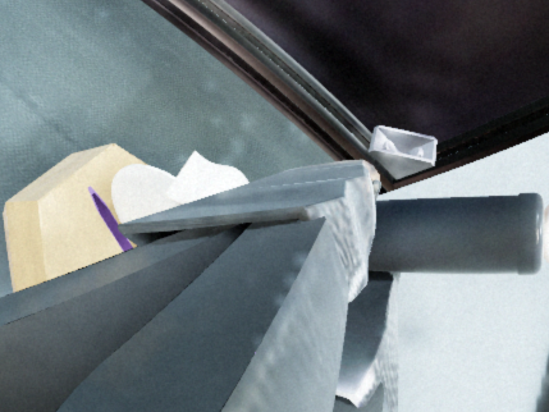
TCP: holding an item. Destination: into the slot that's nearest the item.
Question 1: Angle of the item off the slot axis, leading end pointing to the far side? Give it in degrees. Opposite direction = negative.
1
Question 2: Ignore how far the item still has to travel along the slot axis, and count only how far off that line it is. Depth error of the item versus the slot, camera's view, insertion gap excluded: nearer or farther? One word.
nearer
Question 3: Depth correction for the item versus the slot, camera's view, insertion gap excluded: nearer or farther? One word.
farther
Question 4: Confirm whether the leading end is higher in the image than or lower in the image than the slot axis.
higher
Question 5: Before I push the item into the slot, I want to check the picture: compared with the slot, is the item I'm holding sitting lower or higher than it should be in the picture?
higher
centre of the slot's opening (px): [124, 242]
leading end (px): [125, 228]
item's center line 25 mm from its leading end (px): [180, 233]
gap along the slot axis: 2.4 mm
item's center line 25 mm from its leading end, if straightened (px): [181, 231]
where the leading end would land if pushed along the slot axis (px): [121, 228]
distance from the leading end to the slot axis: 4.5 mm
